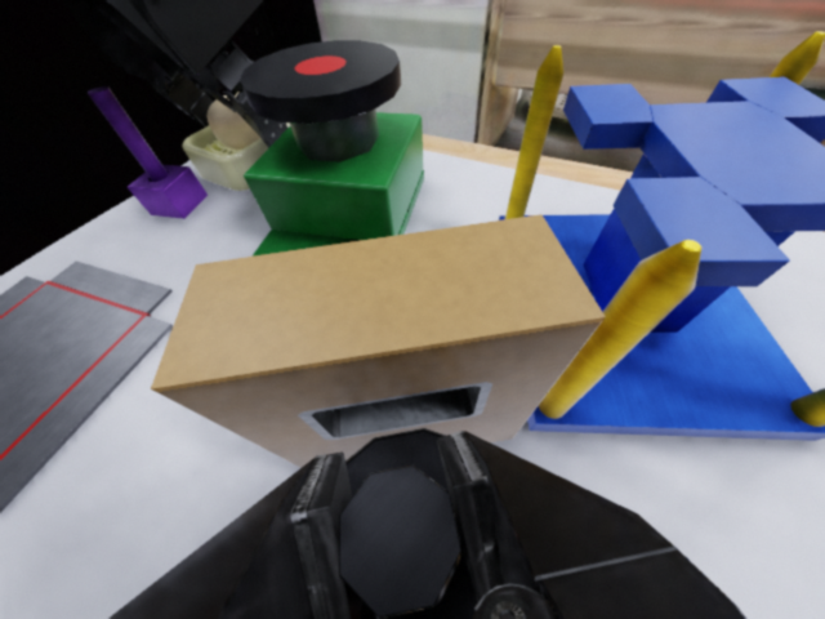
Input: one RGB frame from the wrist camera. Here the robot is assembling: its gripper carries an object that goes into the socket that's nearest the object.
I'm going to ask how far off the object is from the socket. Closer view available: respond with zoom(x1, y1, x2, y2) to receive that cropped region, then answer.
zoom(160, 249, 530, 619)
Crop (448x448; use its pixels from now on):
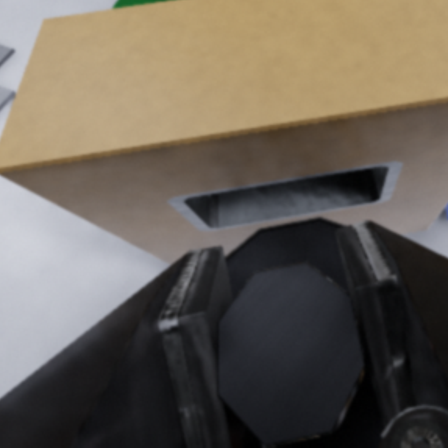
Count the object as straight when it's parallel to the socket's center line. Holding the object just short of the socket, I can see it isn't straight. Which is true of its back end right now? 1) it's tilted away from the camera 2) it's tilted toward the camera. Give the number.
2
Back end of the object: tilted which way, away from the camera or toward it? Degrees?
Toward the camera, 6°
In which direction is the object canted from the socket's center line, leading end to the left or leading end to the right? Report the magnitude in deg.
1° left
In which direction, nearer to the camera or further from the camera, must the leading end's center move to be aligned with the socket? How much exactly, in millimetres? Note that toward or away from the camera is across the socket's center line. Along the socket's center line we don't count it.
0.3 mm nearer
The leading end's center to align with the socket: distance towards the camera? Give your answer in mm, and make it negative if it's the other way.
0.3
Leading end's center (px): (295, 240)
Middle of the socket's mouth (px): (291, 200)
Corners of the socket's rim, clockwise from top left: (180, 198), (389, 164), (379, 201), (211, 229)
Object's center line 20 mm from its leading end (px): (307, 324)
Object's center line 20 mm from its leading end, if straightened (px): (306, 325)
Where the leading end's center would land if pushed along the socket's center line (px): (291, 200)
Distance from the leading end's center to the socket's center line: 0.4 mm
